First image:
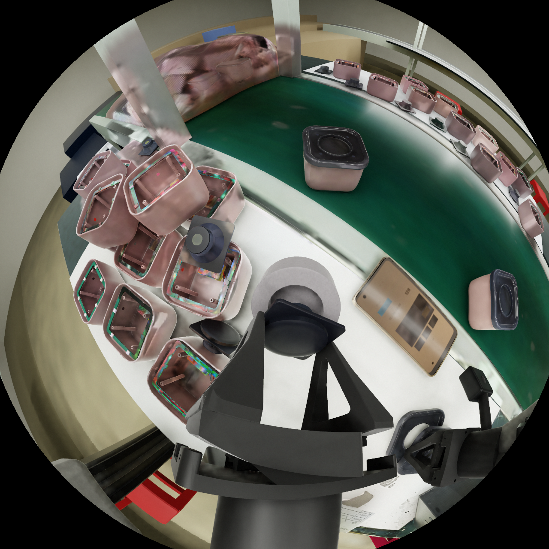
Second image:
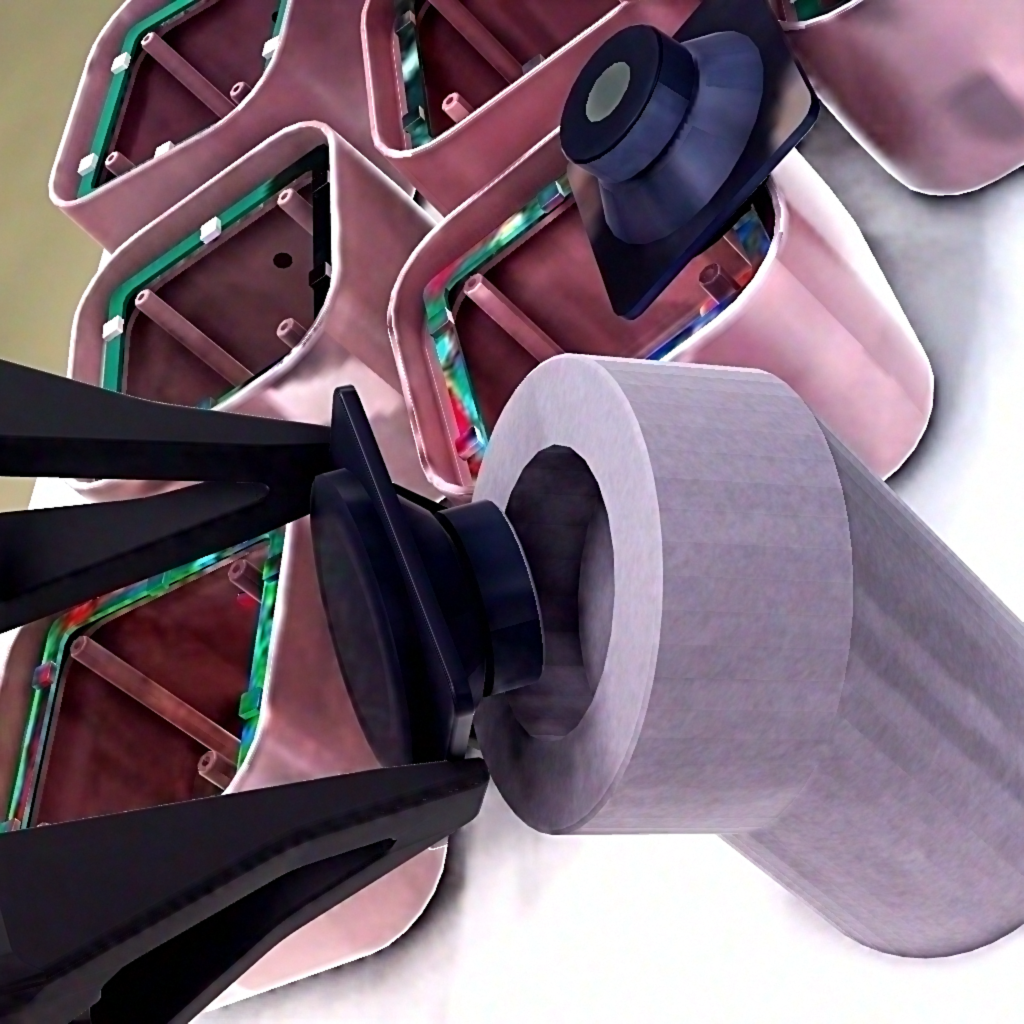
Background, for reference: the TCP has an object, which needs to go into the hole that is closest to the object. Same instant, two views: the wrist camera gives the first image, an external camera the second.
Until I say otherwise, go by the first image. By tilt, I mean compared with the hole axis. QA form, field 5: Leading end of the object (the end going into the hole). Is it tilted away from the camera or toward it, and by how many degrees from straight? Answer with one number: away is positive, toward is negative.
-18.8°
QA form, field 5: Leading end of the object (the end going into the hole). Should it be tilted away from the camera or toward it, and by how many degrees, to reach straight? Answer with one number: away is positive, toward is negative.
18.8°
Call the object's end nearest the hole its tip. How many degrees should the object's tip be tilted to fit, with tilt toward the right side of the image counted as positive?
1.8°
